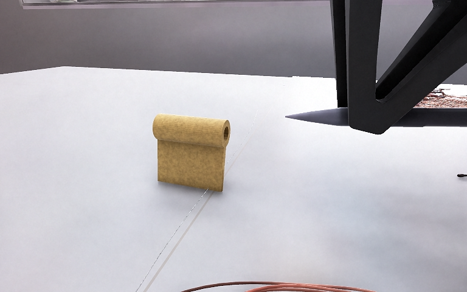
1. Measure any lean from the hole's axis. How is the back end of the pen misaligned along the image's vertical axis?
Tilted up

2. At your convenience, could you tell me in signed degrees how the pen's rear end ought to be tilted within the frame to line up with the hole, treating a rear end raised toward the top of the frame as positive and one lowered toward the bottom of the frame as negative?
-5°

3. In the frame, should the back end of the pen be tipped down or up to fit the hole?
down

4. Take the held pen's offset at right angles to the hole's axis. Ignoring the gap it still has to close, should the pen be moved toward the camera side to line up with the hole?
No

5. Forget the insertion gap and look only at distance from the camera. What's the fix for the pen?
Move it away from the camera.

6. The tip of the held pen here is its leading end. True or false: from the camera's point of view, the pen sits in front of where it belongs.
True

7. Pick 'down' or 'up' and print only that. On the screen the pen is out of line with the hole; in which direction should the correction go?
down
